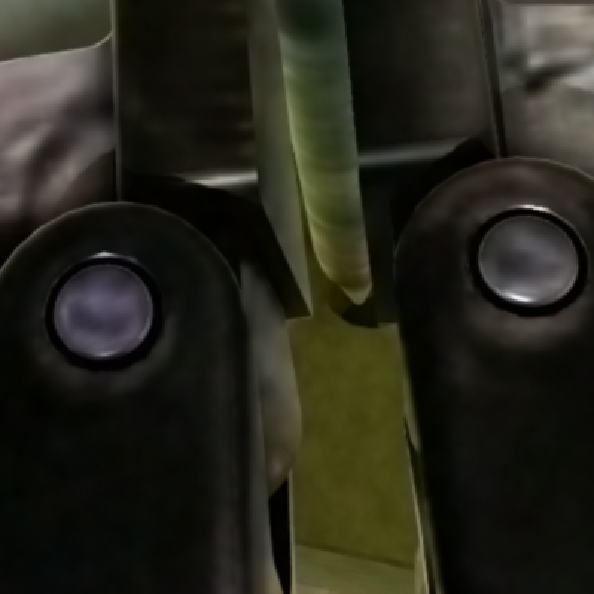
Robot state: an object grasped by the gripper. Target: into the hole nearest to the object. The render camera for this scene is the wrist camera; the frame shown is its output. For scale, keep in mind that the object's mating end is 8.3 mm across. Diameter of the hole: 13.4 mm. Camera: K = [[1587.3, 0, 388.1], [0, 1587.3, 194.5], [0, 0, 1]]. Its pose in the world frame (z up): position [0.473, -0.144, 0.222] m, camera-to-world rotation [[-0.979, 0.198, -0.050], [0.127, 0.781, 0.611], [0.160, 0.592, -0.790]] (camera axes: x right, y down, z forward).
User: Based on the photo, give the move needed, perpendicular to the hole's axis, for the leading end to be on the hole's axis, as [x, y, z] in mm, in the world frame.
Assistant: [-2.4, -1.5, -2.4]
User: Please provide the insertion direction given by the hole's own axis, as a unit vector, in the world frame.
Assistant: [0.00, 0.85, -0.52]
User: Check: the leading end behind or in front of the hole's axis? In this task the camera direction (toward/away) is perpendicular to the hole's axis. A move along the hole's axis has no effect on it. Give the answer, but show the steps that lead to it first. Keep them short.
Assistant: Leading end at (358, 299), hole at (373, 274)
Gap along the axis ≈ 0.1 mm
Pushed straight in, it lands at (358, 299)
Its miss has a component of 23.4 px toward the viewer
Scale that way ≈ 7.82 px/mm
Offset = 23.4 / 7.82 = 3.0 mm
So: In front
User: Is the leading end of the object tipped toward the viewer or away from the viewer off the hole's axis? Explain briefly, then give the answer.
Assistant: If it were straight, the object would be seen about 17° from end-on
It's seen about 20° from end-on
Its tail end leans 20 - 17 = 3° away from the viewer, so its leading end points toward the viewer
So: Toward
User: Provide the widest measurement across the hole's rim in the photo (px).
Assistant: 112
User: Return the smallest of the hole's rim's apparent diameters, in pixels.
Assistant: 104
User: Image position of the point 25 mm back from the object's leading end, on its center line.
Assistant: (347, 220)
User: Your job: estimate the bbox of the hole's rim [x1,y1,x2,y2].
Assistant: [317, 221, 429, 328]
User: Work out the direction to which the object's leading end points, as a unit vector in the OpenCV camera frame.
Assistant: [0.03, 0.40, 0.92]
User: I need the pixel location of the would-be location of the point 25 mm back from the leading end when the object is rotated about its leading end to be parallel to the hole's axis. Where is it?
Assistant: (349, 230)
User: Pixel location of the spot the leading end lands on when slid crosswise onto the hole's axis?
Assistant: (373, 274)
